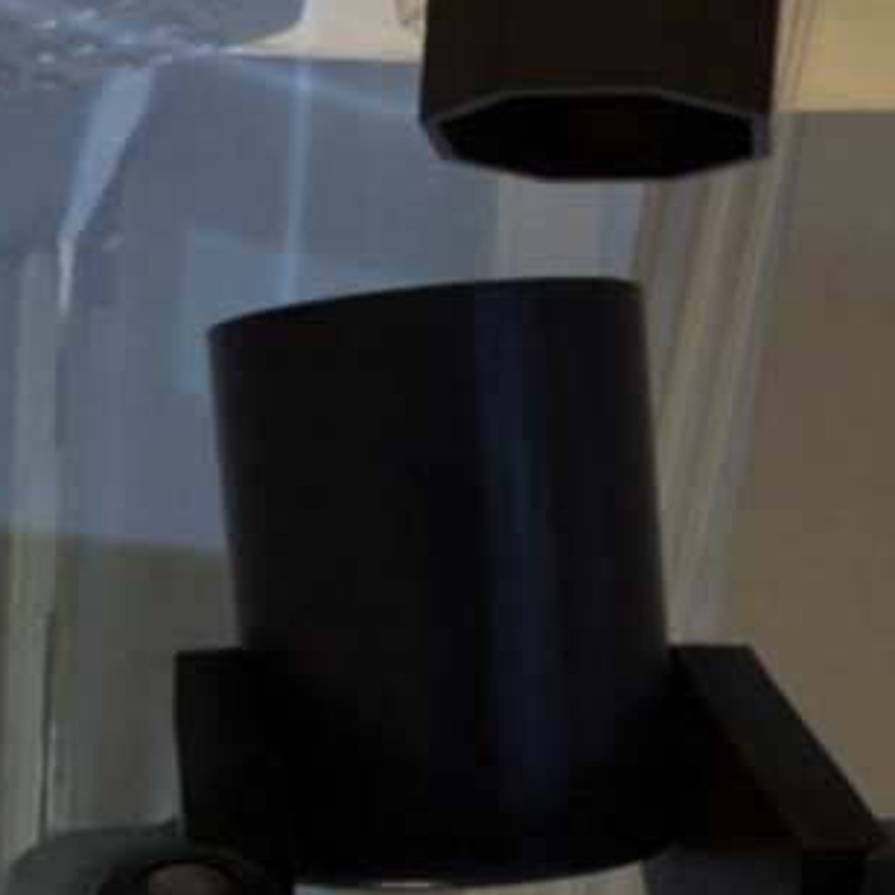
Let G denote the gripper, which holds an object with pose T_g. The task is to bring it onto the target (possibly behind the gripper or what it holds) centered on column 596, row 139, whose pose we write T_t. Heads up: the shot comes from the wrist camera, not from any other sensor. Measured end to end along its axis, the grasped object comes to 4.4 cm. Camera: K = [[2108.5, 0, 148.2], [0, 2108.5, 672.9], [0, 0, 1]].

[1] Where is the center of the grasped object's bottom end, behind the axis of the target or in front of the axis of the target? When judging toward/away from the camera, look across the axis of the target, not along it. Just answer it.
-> In front

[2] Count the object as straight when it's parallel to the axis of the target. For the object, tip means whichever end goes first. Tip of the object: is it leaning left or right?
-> Left.

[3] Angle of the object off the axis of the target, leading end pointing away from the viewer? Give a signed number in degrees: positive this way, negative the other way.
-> -5

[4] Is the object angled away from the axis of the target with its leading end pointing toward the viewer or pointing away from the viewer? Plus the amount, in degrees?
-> 5° toward

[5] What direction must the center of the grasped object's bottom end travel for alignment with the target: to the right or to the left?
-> Right

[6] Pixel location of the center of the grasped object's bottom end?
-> (421, 311)

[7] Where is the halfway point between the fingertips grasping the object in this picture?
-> (449, 761)

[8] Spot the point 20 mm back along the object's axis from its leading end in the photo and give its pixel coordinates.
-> (442, 562)

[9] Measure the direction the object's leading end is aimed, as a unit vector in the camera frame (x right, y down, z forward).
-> [-0.09, -0.99, -0.05]

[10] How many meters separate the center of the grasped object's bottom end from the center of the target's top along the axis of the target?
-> 0.015 m

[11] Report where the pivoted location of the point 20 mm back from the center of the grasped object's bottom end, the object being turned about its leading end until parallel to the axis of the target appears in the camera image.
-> (404, 562)

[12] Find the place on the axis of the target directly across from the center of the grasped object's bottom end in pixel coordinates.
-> (583, 325)

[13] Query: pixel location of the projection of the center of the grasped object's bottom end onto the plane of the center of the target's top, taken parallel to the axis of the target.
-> (434, 123)
